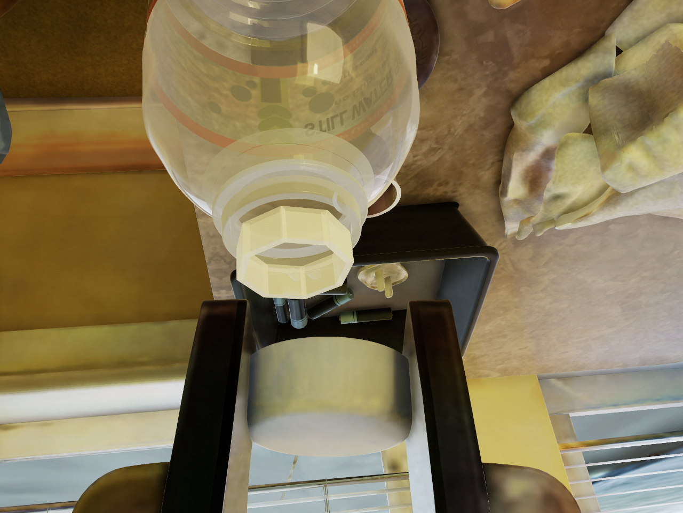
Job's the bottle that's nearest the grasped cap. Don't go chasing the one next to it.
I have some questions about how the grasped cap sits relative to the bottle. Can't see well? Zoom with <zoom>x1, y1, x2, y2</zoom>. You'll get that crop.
<zoom>110, 123, 500, 513</zoom>
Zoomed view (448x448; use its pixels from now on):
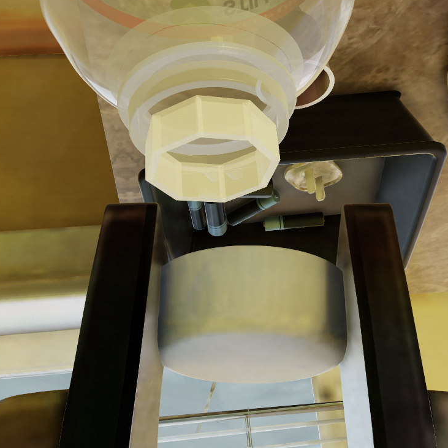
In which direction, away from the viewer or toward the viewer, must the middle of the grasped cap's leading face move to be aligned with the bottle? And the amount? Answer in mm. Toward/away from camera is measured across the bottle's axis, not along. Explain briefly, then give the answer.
Leading end at [250, 285], bottle at [212, 170]
Gap along the axis ≈ 23.4 mm
Pushed straight on, it lands at [237, 151]
Its miss has a component of 17.0 px toward the viewer
Scale that way ≈ 3.25 px/mm
Offset = 17.0 / 3.25 = 5.2 mm
So: 5.2 mm away
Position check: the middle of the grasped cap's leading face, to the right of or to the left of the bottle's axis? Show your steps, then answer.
Leading end at [250, 285], bottle at [212, 170]
Gap along the axis ≈ 23.4 mm
Pushed straight on, it lands at [237, 151]
Its miss has a component of 26.5 px to the right
Scale that way ≈ 6.05 px/mm
Offset = 26.5 / 6.05 = 4.4 mm
So: right
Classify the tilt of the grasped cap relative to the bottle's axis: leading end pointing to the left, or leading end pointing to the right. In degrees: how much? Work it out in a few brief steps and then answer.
Leading end at [250, 285]
10 mm back along its center line: [249, 353]
If it were straight, that would be at [256, 353]
The difference has a component of 6.8 px to the left
At about 7.26 px/mm, that's 6.8 / 7.26 = 0.9 mm
Its back end leans asin(0.9 / 10) = 5° that way, so its leading end points to the right
So: 5° right
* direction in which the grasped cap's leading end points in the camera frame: [0.00, -0.84, 0.54]
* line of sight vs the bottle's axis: 58°
